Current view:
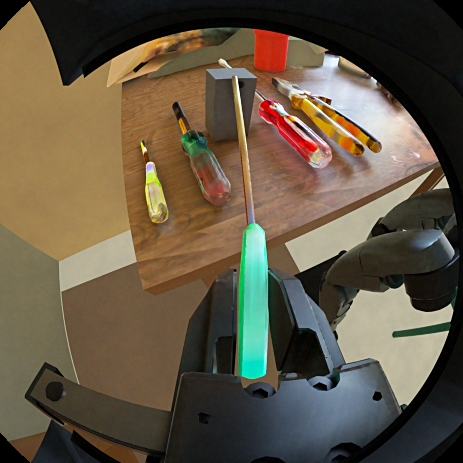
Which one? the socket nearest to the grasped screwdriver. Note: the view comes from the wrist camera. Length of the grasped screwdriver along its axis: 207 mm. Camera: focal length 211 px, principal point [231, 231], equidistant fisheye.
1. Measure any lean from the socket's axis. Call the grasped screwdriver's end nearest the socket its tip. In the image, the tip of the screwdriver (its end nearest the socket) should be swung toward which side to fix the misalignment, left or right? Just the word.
left
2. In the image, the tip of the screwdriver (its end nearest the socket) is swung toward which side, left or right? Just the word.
right
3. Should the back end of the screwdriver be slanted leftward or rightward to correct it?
It should be slanted rightward.
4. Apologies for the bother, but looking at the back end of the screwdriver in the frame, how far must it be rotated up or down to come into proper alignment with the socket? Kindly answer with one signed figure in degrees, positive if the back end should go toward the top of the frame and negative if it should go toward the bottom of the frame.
+12°
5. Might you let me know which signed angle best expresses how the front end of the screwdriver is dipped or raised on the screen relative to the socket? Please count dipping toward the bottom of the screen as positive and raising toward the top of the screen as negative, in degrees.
-12°
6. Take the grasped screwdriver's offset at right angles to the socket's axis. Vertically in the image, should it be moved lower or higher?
Lower
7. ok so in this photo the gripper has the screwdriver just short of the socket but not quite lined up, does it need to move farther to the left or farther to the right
farther to the right
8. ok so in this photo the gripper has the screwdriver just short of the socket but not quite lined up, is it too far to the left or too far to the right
too far to the left
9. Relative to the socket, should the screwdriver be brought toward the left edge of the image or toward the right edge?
It should be brought toward the right edge.
